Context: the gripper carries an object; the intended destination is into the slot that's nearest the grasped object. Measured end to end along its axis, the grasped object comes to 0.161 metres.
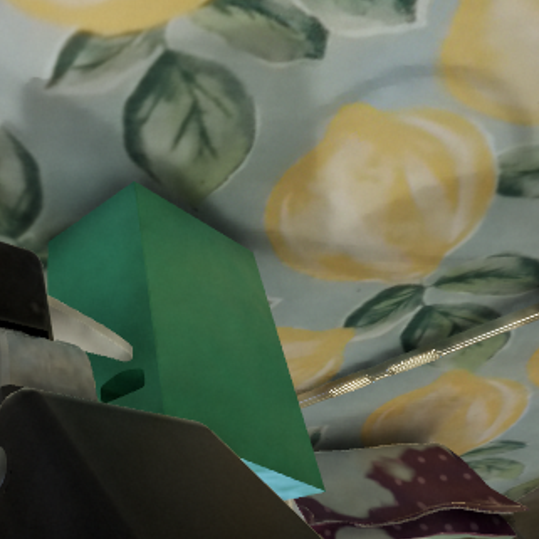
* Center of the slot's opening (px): (121, 384)
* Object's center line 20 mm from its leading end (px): (53, 318)
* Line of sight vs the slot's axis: 49 deg
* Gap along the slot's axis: 5 mm
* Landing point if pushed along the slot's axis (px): (147, 362)
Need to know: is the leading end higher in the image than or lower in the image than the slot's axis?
Higher
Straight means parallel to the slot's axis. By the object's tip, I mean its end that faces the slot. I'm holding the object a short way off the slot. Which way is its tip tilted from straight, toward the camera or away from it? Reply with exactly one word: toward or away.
toward
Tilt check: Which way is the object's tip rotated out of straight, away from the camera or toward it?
The tip is rotated 13° toward the camera.
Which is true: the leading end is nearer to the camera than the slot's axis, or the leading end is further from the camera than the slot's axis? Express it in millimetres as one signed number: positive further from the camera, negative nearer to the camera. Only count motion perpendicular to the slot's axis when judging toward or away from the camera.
-6
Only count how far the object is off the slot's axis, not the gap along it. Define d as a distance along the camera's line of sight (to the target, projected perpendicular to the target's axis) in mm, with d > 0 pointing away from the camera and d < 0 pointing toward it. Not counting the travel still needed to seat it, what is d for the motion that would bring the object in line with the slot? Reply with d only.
6
